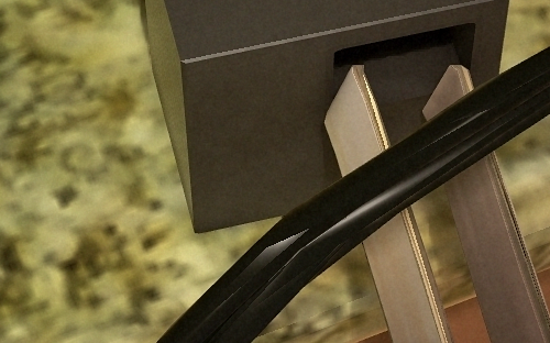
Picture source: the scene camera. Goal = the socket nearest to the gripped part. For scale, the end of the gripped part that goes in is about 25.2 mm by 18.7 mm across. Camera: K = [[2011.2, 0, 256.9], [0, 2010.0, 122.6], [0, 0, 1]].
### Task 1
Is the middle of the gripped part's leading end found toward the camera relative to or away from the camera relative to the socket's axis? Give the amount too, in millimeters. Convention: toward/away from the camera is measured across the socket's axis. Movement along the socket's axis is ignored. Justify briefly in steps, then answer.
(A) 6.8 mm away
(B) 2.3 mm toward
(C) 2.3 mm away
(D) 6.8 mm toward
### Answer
Leading end at (393, 88), socket at (402, 68)
Gap along the axis ≈ 2.2 mm
Pushed straight in, it lands at (390, 79)
Its miss has a component of 6.4 px away from the camera
Scale that way ≈ 2.75 px/mm
Offset = 6.4 / 2.75 = 2.3 mm
=> C
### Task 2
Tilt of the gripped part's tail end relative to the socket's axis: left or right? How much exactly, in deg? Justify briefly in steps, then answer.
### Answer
Leading end at (393, 88)
50 mm back along its center line: (462, 306)
If it were straight, that would be at (466, 303)
The difference has a component of 5.4 px left
At about 5.41 px/mm, that's 5.4 / 5.41 = 1.0 mm
Its tail end leans asin(1.0 / 50) = 1° that way, so its leading end points right
=> left, 1 degree
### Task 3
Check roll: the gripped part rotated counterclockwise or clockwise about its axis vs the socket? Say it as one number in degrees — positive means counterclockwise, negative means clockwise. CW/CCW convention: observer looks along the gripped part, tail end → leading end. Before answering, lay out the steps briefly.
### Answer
Across its leading end, its midline runs from (336, 89) to (449, 88)
Matched to the socket, that would run from (333, 100) to (453, 77)
So it's rolled about 18° clockwise
=> -18
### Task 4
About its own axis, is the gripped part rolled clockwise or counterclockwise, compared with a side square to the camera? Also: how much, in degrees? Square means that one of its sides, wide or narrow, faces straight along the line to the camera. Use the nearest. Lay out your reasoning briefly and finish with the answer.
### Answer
Across its leading end, its midline runs from (336, 89) to (449, 88)
Square to the camera, that would run from (334, 107) to (453, 69)
So it's rolled about 30° clockwise
=> clockwise, 30 degrees
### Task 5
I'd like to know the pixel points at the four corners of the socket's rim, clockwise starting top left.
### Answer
(334, 50), (476, 21), (468, 86), (332, 114)
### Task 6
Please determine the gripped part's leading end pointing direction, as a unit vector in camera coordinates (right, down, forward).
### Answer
[-0.22, -0.82, 0.54]
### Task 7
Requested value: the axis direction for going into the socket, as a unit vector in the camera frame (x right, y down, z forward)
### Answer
[-0.23, -0.81, 0.54]
